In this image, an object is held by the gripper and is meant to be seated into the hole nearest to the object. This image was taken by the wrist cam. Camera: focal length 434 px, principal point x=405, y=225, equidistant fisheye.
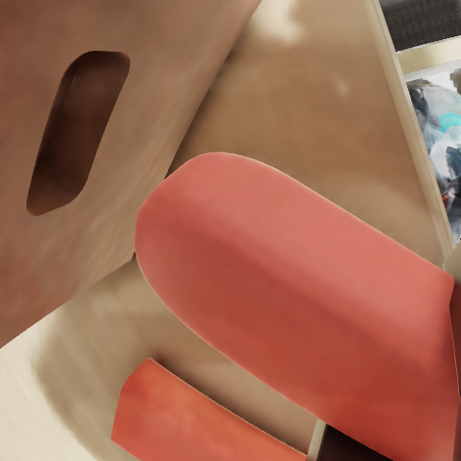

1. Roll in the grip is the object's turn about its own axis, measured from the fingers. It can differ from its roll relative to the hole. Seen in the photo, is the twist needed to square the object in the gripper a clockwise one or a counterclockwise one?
It's a clockwise twist.
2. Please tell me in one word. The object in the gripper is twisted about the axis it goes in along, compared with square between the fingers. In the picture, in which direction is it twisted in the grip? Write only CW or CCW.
CCW
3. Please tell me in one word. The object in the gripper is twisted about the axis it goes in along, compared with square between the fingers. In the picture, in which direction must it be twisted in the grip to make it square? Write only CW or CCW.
CW
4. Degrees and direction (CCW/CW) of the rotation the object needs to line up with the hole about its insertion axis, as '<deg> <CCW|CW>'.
23 CW
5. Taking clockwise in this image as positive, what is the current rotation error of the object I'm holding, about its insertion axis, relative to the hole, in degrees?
-23°
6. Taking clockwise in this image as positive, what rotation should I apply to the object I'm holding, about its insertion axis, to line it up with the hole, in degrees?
+23°
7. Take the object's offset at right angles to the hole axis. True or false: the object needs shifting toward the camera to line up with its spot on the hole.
False
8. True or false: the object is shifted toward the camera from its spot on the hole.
True
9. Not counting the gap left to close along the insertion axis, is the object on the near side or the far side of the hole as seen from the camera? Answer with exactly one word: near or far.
near
